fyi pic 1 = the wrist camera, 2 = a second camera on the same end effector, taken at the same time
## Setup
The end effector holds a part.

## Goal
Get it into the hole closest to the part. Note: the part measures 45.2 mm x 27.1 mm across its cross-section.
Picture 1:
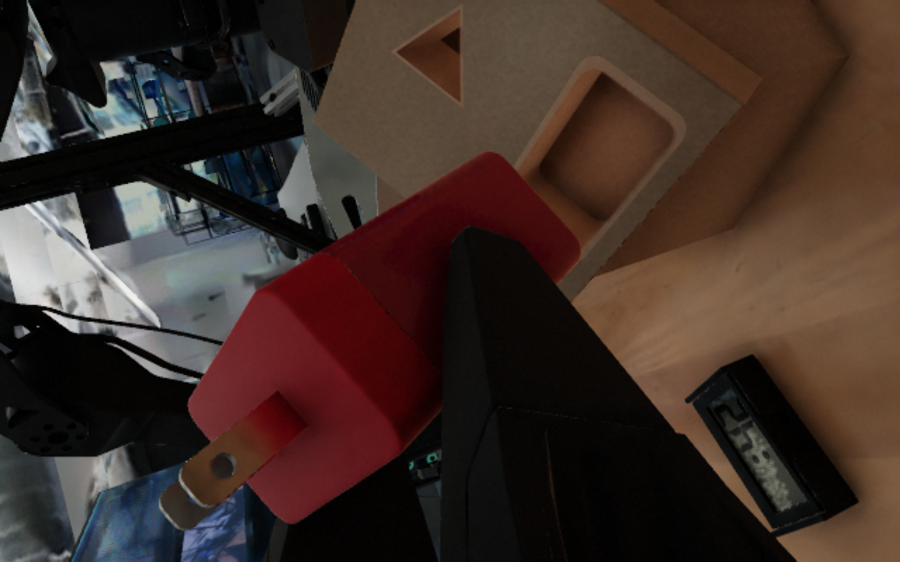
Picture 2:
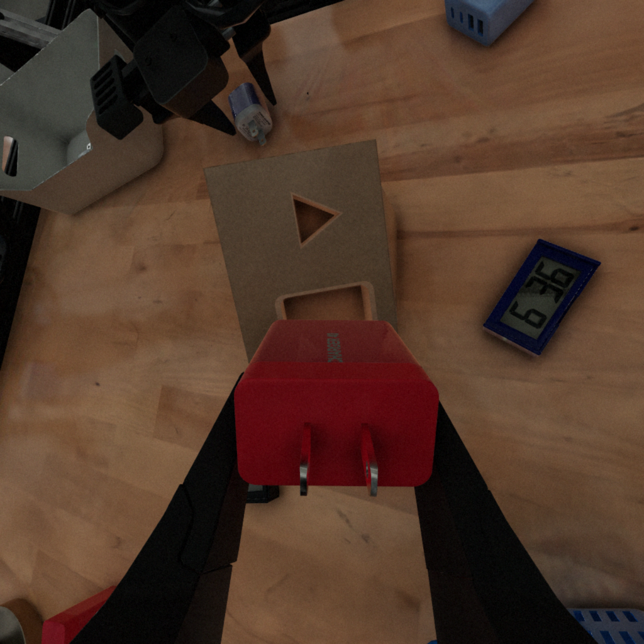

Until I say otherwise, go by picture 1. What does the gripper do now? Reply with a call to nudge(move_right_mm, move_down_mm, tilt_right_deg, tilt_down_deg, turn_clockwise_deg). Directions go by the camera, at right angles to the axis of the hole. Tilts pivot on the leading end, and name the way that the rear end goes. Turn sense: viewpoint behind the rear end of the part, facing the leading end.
nudge(2.4, -2.7, 3, -3, -10)

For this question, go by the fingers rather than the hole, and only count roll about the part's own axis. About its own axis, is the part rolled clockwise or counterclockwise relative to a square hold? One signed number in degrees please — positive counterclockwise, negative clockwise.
1

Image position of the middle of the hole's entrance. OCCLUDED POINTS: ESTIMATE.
[581, 167]

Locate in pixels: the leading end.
[474, 259]

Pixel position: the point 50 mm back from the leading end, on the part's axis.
[302, 403]

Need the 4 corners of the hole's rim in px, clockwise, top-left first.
[588, 61], [681, 130], [576, 258], [500, 197]

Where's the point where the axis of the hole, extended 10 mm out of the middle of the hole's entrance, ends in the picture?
[568, 178]

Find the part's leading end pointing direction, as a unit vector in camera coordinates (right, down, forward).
[0.54, -0.45, 0.71]

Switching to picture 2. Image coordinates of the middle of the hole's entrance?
[327, 317]

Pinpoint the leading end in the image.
[330, 354]

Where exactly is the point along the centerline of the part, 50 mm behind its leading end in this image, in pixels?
[335, 423]

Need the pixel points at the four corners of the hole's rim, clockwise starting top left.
[279, 299], [367, 283], [374, 335], [289, 350]

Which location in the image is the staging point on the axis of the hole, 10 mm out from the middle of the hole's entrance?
[329, 322]

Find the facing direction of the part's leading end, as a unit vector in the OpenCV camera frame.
[0.00, -0.24, 0.97]

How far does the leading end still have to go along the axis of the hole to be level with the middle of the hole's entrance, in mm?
57 mm

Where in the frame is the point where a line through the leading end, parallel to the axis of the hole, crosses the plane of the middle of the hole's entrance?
[321, 317]

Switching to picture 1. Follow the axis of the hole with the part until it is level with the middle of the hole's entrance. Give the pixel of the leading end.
[572, 175]

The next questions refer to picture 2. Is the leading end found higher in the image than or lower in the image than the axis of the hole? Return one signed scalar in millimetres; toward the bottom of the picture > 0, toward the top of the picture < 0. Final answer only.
0
